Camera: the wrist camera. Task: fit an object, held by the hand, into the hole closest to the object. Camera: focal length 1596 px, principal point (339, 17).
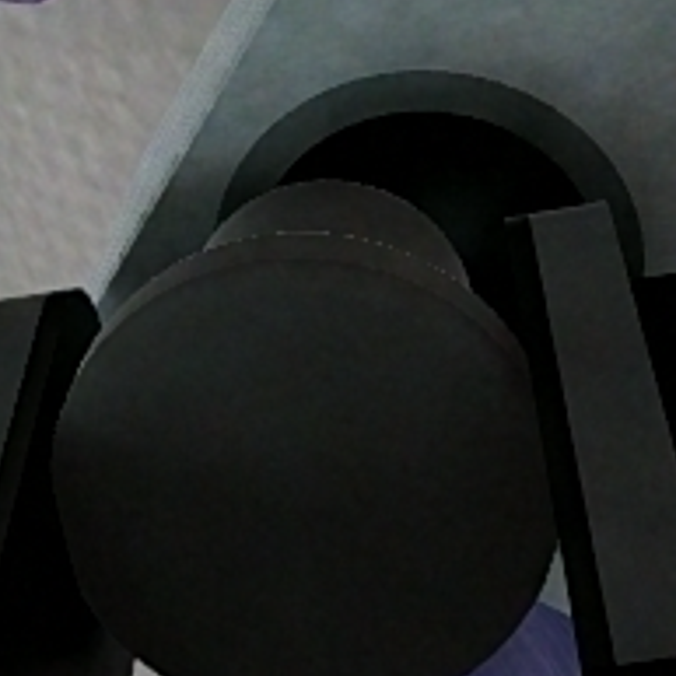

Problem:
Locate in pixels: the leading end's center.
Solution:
(331, 307)
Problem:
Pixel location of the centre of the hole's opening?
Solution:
(426, 266)
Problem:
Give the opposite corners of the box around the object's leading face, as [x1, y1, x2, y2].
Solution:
[191, 173, 473, 435]
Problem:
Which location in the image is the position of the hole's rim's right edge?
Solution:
(598, 285)
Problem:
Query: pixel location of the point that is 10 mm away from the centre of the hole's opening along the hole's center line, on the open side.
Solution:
(422, 341)
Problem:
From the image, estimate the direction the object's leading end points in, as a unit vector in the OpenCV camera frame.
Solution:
[0.06, -0.25, 0.97]
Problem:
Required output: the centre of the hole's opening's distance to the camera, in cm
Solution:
12.2 cm
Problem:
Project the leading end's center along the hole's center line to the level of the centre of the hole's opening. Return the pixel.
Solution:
(333, 293)
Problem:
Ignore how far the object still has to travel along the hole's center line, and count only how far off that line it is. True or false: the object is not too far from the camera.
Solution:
False
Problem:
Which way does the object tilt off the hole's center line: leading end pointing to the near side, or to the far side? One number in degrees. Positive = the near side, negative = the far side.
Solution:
-8
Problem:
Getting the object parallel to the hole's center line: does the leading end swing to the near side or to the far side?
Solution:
Near side
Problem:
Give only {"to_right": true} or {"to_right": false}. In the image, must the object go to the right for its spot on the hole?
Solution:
{"to_right": true}
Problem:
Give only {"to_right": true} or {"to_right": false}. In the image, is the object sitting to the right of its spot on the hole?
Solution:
{"to_right": false}
